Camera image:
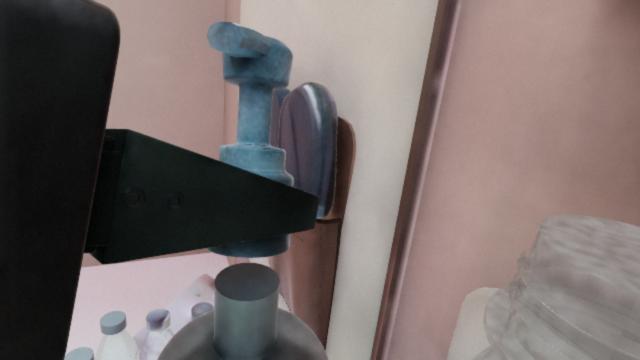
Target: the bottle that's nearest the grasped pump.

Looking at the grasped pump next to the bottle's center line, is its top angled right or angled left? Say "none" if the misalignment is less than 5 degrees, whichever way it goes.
none
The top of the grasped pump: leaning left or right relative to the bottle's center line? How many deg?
right, 1 degree
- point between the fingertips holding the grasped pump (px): [274, 203]
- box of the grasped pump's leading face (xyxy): [204, 237, 289, 258]
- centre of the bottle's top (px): [247, 280]
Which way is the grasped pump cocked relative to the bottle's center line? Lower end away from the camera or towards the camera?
towards
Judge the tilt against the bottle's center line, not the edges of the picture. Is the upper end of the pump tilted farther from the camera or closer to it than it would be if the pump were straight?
farther
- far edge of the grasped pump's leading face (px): [248, 237]
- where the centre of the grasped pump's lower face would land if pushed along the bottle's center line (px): [246, 279]
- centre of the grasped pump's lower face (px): [248, 247]
